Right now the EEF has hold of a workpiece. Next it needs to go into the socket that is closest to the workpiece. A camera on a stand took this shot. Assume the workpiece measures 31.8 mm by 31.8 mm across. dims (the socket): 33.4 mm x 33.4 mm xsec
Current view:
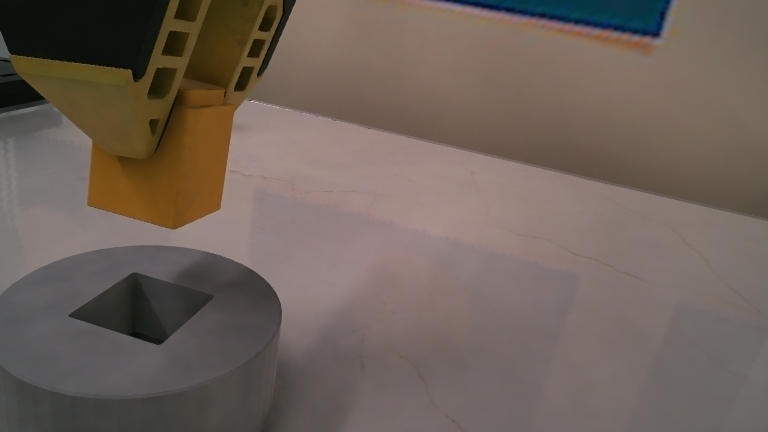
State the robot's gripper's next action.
Tilt the workpiece's rear end 5 degrees to the left and 6 degrees nearer to the camera, pivoting on its bottom. Move the workpiece 3.4 mm to the left and 16.0 mm nearer to the camera. Then push it straight in.
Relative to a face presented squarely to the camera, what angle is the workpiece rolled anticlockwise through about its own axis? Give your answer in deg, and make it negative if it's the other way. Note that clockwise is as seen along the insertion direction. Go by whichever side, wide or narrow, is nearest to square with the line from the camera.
-30
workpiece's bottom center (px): (157, 207)
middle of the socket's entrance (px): (145, 305)
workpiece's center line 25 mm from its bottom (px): (165, 135)
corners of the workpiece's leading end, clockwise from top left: (84, 205), (143, 187), (221, 209), (174, 230)
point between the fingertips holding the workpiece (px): (161, 161)
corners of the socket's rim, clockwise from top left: (66, 316), (133, 271), (215, 296), (159, 345)
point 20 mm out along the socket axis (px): (146, 252)
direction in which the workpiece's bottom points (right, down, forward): [-0.21, 0.94, 0.26]
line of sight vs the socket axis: 58 degrees
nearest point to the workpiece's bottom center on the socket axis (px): (146, 227)
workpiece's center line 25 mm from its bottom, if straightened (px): (158, 137)
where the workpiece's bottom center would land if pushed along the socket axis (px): (156, 281)
